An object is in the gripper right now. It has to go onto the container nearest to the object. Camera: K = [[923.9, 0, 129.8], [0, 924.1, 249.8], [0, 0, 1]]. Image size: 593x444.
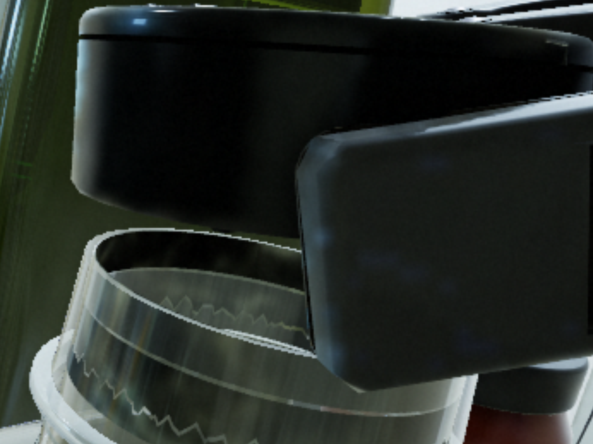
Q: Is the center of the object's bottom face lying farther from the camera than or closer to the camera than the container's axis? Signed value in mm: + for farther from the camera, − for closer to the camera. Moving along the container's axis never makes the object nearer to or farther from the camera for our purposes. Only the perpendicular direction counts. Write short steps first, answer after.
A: Lower end at [308, 198], container at [280, 284]
Gap along the axis ≈ 11.6 mm
Pushed straight on, it lands at [283, 292]
Its miss has a component of 7.3 px closer to the camera
Scale that way ≈ 2.12 px/mm
Offset = 7.3 / 2.12 = 3.4 mm
Final answer: -3.4

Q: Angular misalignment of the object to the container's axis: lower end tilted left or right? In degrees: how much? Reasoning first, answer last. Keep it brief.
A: Lower end at [308, 198]
10 mm back along its center line: [318, 111]
If it were straight, that would be at [331, 113]
The difference has a component of 14.0 px left
At about 9.0 px/mm, that's 14.0 / 9.0 = 1.6 mm
Its top leans asin(1.6 / 10) = 9° that way, so its lower end points right
Final answer: Right, 9°

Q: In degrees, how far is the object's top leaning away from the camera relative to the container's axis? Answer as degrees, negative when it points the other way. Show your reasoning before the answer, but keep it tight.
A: If it were straight, the object would be seen about 81° from end-on
It's seen about 82° from end-on
Its top leans 82 - 81 = 1° farther from the camera, so its lower end points closer to the camera
Final answer: 1

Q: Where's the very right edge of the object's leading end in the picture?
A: [562, 222]

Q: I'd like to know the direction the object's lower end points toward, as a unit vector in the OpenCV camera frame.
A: [-0.07, 0.98, 0.20]
